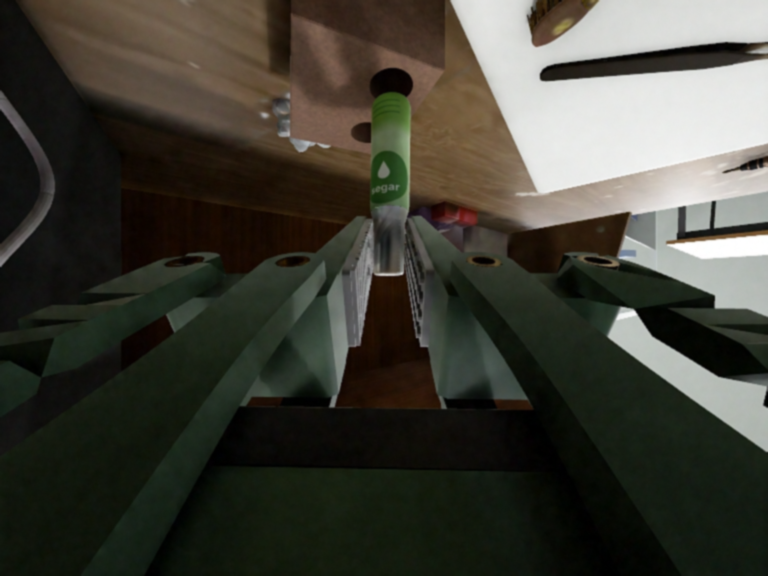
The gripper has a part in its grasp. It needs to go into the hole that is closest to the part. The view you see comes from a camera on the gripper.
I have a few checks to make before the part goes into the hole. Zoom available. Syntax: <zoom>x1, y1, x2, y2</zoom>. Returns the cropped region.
<zoom>270, 0, 510, 240</zoom>
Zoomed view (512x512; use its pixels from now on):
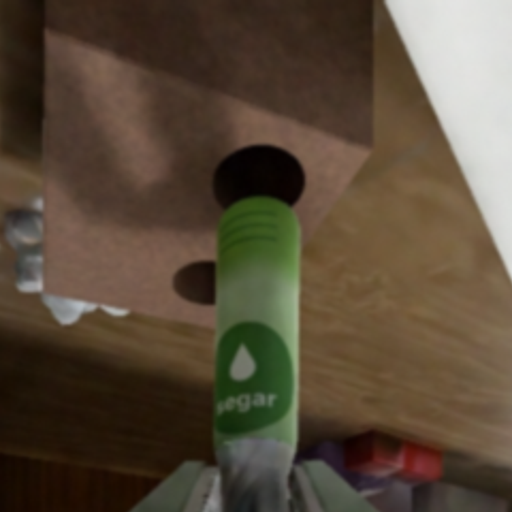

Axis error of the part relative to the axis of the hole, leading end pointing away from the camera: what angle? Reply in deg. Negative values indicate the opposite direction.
1

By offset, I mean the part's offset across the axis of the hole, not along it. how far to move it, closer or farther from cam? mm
closer, 2.9 mm

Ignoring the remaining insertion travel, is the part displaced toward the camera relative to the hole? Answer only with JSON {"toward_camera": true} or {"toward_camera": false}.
{"toward_camera": false}

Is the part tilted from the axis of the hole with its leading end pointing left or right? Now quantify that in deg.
0°

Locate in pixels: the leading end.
(257, 225)

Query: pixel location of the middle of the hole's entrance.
(258, 185)

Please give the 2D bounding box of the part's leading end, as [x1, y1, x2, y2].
[217, 192, 298, 253]

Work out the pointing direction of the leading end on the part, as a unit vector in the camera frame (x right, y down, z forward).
[0.00, -1.00, 0.02]

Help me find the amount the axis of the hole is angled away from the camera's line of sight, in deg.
51°

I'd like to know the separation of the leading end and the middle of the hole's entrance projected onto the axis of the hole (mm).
7.1 mm

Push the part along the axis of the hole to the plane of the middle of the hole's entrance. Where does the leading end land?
(258, 195)
